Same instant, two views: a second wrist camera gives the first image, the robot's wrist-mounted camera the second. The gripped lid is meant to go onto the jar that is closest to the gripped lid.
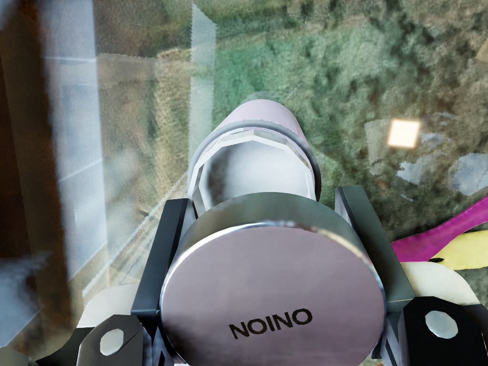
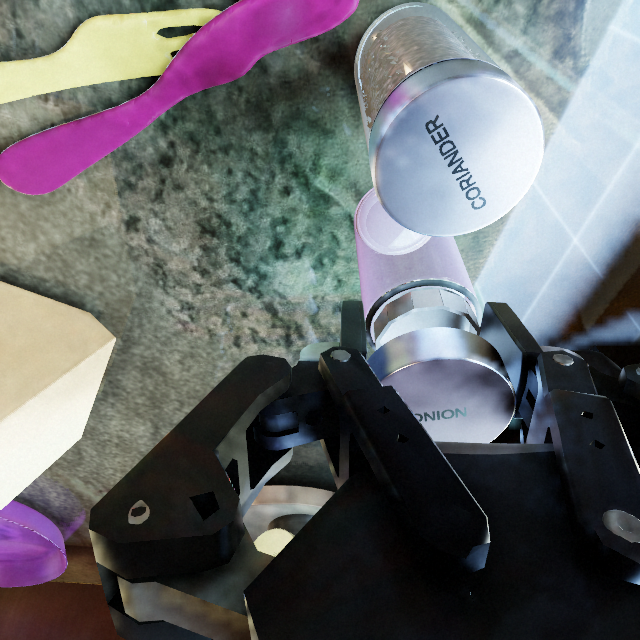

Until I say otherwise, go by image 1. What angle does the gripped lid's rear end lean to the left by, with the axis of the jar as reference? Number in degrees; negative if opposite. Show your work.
Leading end at (269, 278)
10 mm back along its center line: (270, 311)
If it were straight, that would be at (268, 308)
The difference has a component of 2.0 px to the right
At about 5.09 px/mm, that's 2.0 / 5.09 = 0.4 mm
Its rear end leans asin(0.4 / 10) = 2° that way, so its leading end points to the left
So: -2
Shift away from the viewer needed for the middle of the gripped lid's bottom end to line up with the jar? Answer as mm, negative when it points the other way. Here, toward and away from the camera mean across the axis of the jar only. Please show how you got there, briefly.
Image 1: leading end at (269, 278), jar at (251, 199)
Image 2: leading end at (430, 382), jar at (427, 345)
Let g be the gap along the axis, d the offset away from image 1's camera, and s the offset to the right in image 1
s ≈ 6.3 mm
In image 1 it looks 16.9 mm out along the axis: 0.37 g + 0.92 d - 0.08 s = 16.9
In image 2 it looks 11.1 mm out along the axis: 0.73 g - 0.61 d - 0.32 s = 11.1
Solving: g = 25.3 mm, d = 8.8 mm
So: -8.8
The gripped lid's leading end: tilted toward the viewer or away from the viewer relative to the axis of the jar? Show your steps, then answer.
If it were straight, the gripped lid would be seen about 35° from end-on
It's seen about 40° from end-on
Its rear end leans 40 - 35 = 5° away from the viewer, so its leading end points toward the viewer
So: toward
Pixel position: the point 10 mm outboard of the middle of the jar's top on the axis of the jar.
(248, 213)
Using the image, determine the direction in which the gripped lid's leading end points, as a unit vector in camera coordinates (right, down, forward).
[0.05, -0.40, 0.92]
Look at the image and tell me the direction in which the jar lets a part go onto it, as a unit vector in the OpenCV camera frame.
[0.08, -0.32, 0.94]
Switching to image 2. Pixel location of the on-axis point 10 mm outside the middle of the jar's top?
(432, 366)
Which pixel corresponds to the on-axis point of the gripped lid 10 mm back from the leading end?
(436, 407)
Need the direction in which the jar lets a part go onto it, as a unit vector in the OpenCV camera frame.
[0.00, -0.67, 0.74]
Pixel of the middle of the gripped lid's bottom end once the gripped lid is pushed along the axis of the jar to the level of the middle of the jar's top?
(417, 326)
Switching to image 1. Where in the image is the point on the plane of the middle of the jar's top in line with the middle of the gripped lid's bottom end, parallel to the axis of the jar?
(270, 227)
